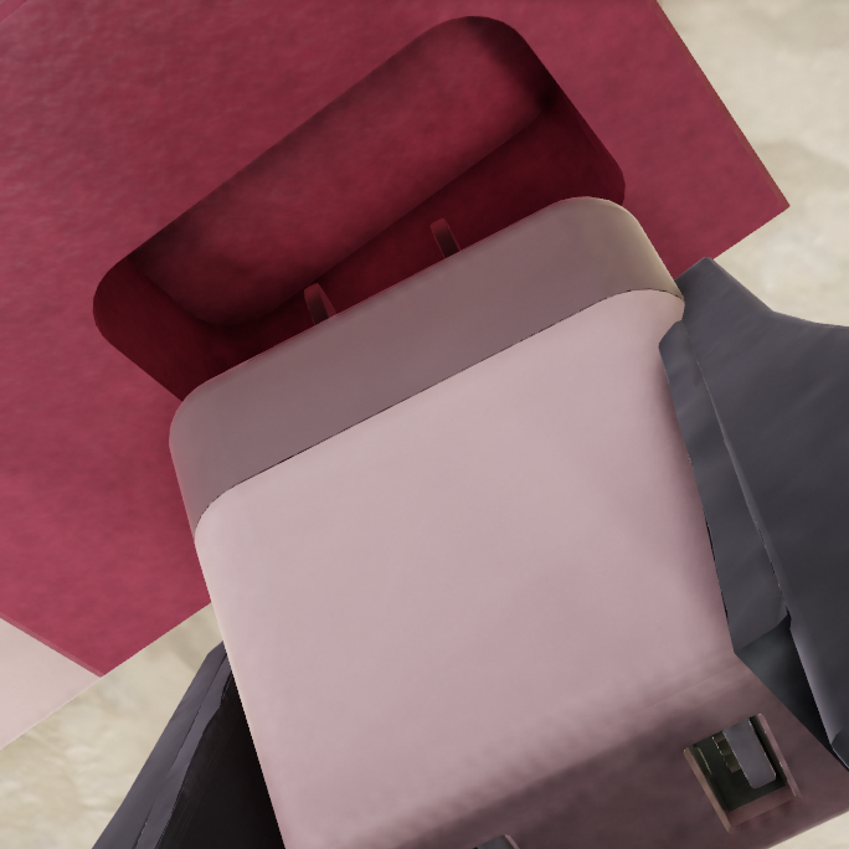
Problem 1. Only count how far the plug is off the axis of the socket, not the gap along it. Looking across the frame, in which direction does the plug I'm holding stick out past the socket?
To the right.
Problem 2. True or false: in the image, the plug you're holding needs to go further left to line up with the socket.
True
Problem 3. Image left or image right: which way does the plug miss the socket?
Image right
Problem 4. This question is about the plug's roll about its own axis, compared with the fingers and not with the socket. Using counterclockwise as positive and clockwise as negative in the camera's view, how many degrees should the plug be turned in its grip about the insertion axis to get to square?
+15.8°
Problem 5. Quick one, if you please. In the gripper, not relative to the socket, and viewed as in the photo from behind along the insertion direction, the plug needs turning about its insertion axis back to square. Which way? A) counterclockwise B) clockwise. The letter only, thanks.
A
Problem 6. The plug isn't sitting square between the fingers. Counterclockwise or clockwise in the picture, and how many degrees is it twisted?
Clockwise, 15.8°
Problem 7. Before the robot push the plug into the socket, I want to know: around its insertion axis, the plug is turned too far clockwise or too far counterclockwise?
Too far clockwise
